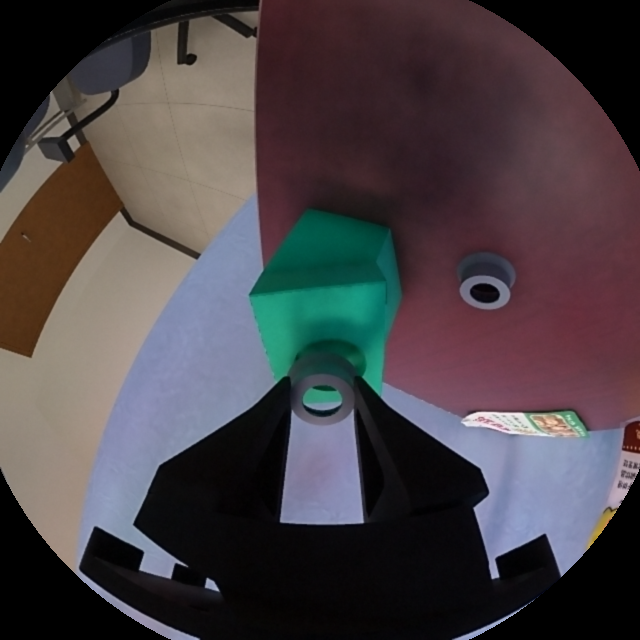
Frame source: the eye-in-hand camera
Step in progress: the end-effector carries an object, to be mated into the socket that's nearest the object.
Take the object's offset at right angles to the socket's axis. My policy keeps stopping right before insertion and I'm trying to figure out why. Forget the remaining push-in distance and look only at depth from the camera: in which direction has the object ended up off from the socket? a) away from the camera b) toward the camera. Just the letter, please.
a
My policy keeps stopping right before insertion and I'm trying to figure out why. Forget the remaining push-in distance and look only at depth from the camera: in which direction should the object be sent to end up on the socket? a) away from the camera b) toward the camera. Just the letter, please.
b
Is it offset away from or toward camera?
Away
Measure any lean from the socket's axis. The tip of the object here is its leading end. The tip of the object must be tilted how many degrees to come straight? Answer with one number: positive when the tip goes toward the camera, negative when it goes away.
+15°
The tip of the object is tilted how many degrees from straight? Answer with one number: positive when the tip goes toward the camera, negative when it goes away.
-15°
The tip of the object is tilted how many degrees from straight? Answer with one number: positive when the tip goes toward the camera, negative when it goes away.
-15°
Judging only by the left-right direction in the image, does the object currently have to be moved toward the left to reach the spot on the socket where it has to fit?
No
